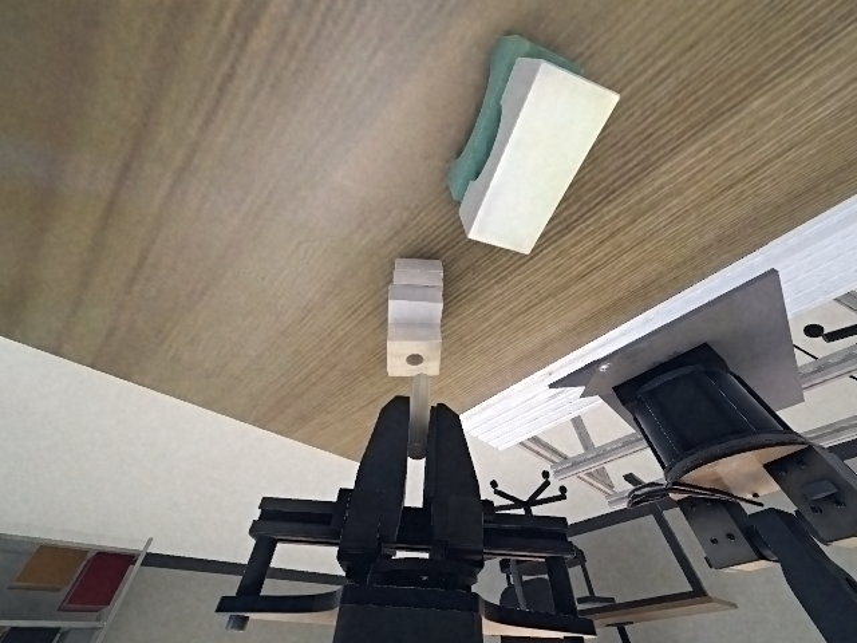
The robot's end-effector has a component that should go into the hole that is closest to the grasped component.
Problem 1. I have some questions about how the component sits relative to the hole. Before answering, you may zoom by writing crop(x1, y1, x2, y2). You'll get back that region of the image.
crop(360, 300, 500, 440)
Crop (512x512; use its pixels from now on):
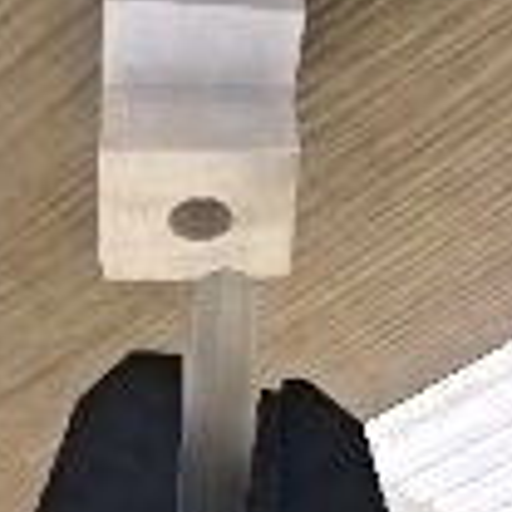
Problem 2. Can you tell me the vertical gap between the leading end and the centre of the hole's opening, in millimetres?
13.3 mm
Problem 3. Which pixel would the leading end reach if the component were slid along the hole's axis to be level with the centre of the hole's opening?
(223, 223)
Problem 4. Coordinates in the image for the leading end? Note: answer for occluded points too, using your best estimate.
(227, 293)
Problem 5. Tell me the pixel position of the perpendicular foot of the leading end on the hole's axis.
(203, 290)
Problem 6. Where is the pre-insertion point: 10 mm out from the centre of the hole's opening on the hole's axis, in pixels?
(202, 271)
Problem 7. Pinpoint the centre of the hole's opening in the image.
(200, 220)
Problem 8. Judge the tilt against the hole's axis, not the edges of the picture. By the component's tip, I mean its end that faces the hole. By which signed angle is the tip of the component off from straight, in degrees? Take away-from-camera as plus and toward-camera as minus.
+17°
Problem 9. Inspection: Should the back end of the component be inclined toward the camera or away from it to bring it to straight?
The back end should be inclined 17° away from the camera.
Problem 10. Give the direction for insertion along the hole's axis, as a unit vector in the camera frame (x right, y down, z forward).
[-0.06, -0.66, 0.75]
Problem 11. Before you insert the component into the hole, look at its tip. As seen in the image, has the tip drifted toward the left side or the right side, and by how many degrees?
The right side, 4 degrees
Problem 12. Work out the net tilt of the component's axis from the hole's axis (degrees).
18°
